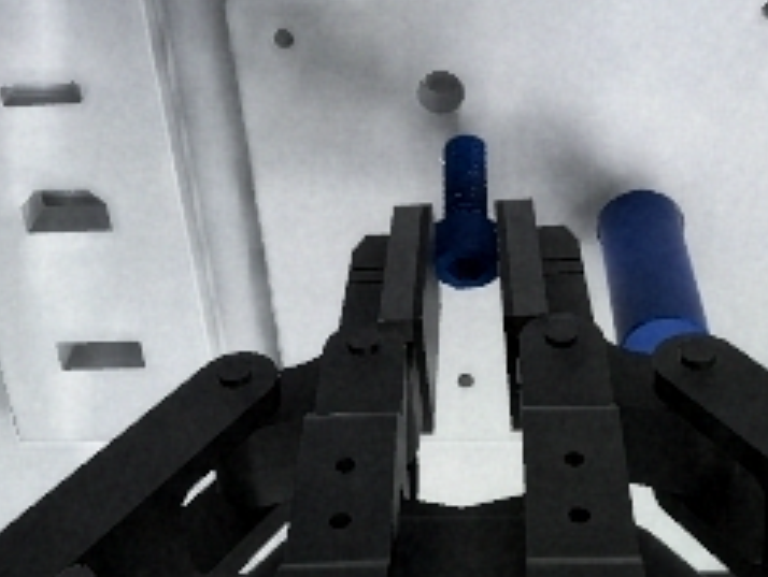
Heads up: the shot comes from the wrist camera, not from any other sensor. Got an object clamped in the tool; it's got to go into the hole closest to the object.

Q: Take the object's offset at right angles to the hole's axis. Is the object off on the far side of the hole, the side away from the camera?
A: Yes
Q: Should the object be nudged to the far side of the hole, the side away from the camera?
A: No
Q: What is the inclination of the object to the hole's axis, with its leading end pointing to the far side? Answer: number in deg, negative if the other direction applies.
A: -21
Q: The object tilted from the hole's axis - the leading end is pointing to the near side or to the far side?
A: near side
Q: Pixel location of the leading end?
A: (464, 147)
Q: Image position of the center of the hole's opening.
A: (440, 93)
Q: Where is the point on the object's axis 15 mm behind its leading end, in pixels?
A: (465, 209)
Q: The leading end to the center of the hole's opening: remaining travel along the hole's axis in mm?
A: 6 mm
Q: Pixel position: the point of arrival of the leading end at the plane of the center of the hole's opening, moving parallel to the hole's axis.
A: (465, 133)
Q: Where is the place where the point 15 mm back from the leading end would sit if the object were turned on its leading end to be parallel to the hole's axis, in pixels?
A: (463, 186)
